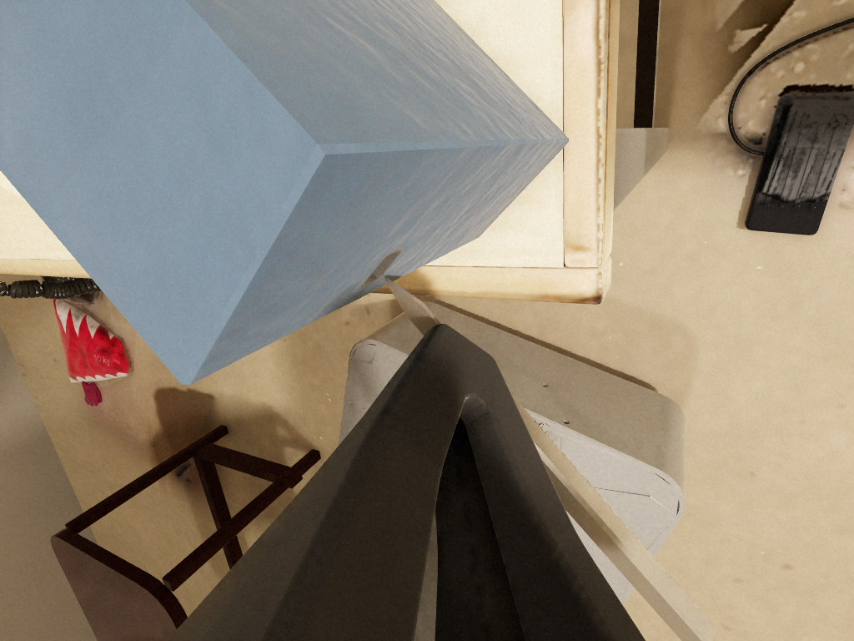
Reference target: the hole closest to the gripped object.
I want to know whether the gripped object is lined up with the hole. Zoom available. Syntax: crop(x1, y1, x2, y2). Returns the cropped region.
crop(340, 240, 460, 360)
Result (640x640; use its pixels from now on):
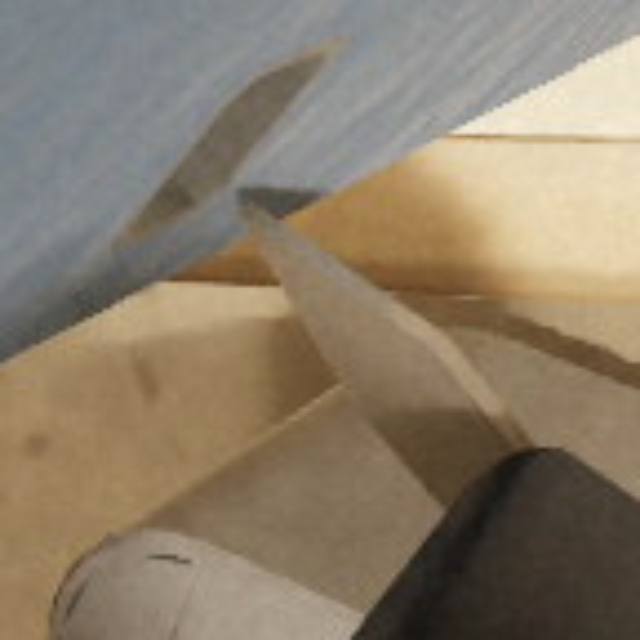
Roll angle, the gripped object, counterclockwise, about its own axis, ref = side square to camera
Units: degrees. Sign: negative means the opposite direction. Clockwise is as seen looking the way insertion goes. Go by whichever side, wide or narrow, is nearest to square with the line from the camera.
-36
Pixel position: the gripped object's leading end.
(244, 205)
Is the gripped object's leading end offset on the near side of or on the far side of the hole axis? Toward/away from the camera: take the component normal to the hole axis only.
far side
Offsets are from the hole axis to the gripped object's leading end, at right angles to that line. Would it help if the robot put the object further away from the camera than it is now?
No
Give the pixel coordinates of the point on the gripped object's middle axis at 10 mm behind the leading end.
(430, 418)
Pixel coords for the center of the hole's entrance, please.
(226, 144)
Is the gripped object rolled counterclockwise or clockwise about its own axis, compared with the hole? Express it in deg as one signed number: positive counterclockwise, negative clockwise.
20
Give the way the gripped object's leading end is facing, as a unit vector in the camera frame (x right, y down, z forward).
[-0.66, -0.75, -0.10]
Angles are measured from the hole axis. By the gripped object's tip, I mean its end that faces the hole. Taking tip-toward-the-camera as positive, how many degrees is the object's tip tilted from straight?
10 degrees
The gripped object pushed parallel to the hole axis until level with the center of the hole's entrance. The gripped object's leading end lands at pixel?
(226, 184)
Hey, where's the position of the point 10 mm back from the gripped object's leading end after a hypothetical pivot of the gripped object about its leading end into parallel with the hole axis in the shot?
(434, 415)
